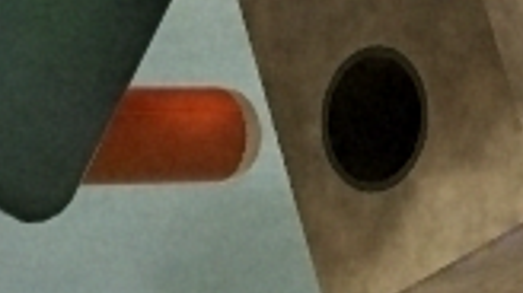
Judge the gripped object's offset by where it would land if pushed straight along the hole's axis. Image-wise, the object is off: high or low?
Low
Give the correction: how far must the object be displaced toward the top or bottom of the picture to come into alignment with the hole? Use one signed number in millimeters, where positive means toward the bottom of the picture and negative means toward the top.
-2 mm
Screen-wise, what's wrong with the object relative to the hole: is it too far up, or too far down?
It's too far down on the screen.
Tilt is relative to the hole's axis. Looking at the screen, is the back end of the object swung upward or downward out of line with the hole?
downward
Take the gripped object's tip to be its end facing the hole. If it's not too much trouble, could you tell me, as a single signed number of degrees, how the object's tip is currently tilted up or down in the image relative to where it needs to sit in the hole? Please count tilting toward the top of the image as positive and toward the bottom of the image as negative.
+3.8°
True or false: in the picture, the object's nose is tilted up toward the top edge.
True
